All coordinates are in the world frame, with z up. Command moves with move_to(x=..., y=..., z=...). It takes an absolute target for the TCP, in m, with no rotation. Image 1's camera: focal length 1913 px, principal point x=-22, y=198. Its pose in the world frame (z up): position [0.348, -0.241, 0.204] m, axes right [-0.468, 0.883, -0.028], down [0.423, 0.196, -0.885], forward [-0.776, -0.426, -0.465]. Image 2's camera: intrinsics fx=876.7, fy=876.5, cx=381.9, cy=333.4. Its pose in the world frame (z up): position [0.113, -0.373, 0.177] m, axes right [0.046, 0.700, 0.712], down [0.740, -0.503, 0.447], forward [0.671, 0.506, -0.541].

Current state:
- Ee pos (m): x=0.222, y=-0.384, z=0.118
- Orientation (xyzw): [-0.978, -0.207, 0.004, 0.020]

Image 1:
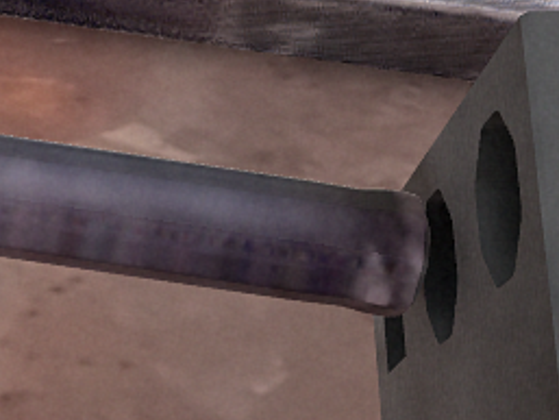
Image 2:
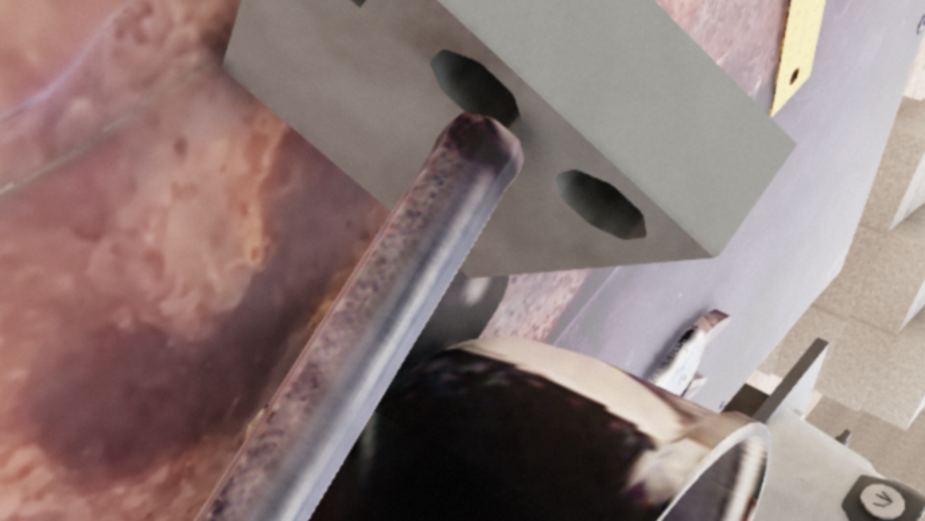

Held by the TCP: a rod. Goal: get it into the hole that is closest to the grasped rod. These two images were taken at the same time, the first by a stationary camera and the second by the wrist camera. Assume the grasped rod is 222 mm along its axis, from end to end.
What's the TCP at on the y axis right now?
-0.384
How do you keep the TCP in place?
move_to(x=0.222, y=-0.384, z=0.118)
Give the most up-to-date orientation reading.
[-0.978, -0.207, 0.004, 0.020]
